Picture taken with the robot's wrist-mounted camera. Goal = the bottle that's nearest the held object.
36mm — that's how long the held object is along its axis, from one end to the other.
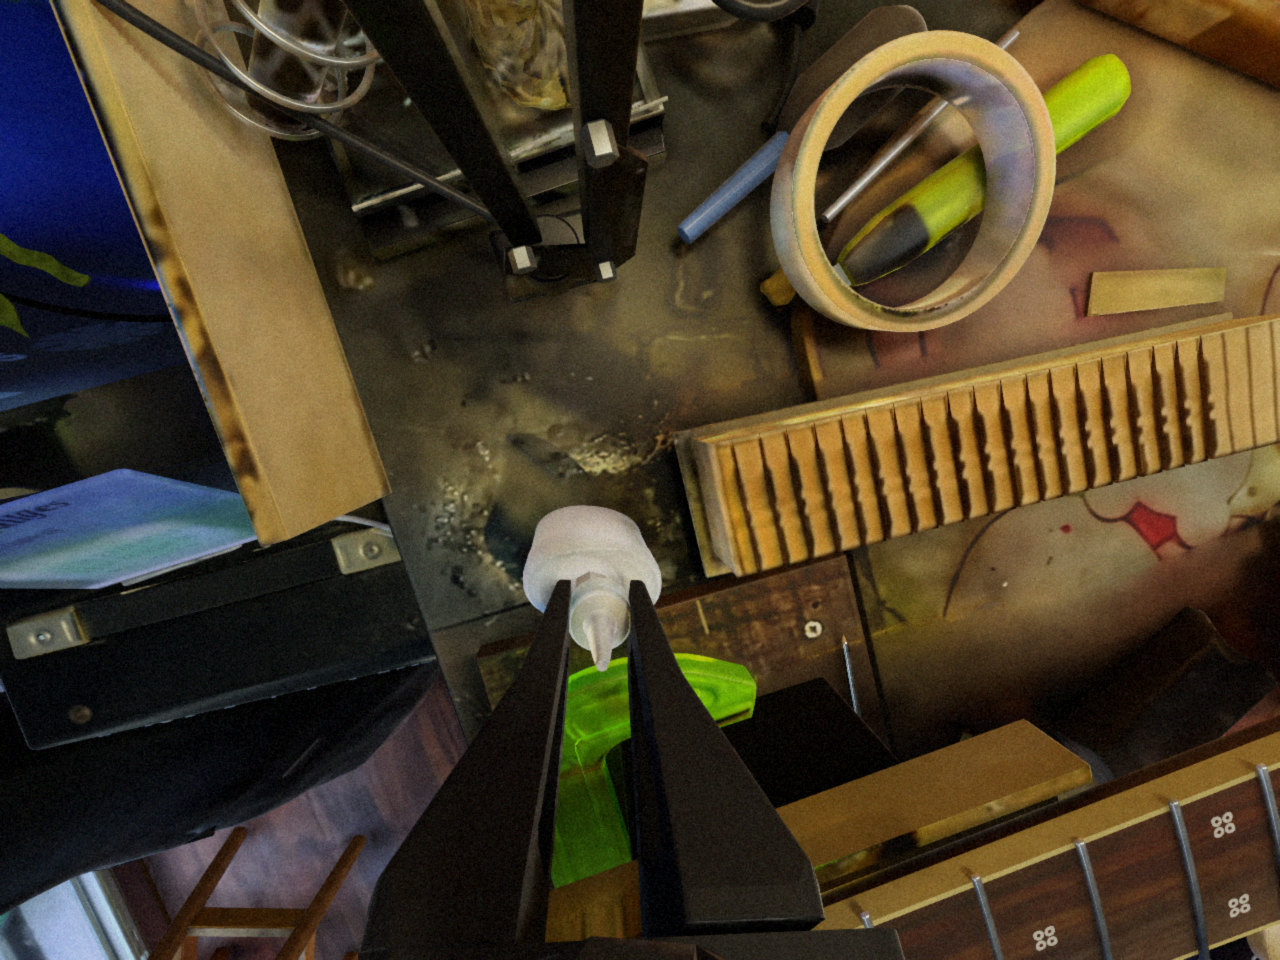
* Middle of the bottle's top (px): x=592, y=599
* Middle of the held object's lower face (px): x=599, y=607
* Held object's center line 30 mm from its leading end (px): x=601, y=654
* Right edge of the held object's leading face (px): x=630, y=604
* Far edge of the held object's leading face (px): x=601, y=636
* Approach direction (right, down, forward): [-0.10, -0.13, 0.99]
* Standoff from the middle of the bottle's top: 0.0151 m
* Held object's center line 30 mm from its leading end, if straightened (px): x=603, y=656
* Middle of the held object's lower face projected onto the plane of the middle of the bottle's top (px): x=597, y=589
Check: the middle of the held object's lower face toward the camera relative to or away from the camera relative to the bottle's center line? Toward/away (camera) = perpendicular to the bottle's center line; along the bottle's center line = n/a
Toward
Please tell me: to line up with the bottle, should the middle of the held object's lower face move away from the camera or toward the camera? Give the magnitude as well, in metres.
Away, 0.0029 m
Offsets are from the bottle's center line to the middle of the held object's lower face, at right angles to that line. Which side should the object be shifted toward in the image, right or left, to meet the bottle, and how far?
Left, 1.8 mm
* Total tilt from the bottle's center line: 1°
